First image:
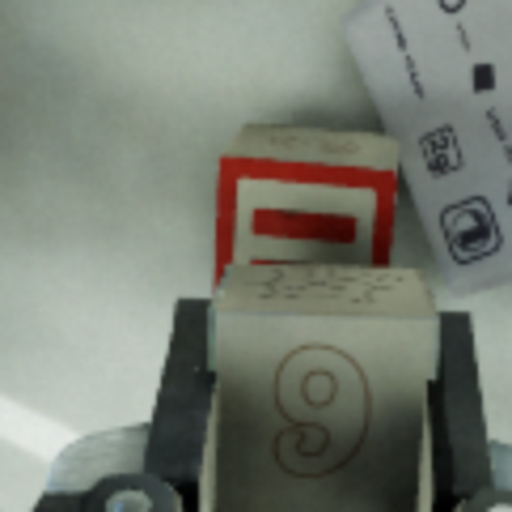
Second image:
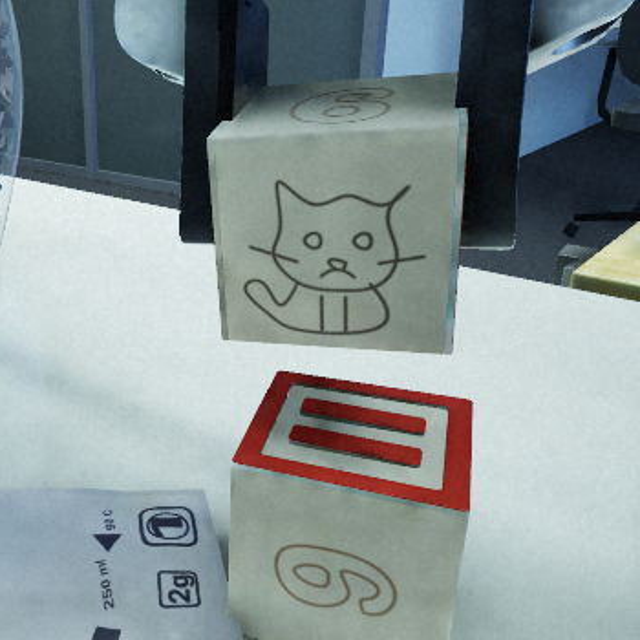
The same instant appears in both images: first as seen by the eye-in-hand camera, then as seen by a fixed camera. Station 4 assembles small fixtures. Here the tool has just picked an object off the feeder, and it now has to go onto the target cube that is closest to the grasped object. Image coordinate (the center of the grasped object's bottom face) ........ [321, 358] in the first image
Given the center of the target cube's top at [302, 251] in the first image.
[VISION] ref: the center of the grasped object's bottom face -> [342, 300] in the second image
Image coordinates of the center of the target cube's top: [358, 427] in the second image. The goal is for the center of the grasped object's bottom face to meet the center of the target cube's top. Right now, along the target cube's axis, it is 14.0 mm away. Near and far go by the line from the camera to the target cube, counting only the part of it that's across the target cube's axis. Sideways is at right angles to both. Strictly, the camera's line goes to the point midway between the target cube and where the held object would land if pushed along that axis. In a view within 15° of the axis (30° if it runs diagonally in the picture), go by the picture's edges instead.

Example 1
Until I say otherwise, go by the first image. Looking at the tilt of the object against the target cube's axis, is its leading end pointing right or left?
Left

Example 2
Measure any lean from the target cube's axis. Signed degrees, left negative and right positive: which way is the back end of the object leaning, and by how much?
+2°

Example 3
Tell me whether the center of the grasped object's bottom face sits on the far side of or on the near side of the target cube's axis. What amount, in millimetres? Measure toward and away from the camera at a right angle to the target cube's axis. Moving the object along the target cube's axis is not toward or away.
Far side, 11.7 mm

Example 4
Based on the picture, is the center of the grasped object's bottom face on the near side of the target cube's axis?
No

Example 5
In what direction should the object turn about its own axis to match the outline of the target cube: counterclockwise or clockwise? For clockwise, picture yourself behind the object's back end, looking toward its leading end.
Clockwise

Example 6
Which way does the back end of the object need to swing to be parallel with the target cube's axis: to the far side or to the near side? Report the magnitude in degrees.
Far side, 6°
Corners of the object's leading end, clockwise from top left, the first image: [226, 261], [422, 267], [413, 450], [225, 445]
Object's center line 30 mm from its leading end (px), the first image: [321, 422]
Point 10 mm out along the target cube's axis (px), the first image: [296, 270]
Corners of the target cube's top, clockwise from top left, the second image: [276, 367], [474, 397], [472, 510], [228, 460]
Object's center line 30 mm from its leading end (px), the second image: [341, 102]
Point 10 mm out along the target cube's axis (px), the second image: [364, 364]
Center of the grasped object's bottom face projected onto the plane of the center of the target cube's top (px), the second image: [335, 382]
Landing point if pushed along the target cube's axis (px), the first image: [327, 327]

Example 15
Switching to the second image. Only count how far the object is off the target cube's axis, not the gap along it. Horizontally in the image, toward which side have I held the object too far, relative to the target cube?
The left.

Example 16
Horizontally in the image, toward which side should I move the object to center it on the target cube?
The right.
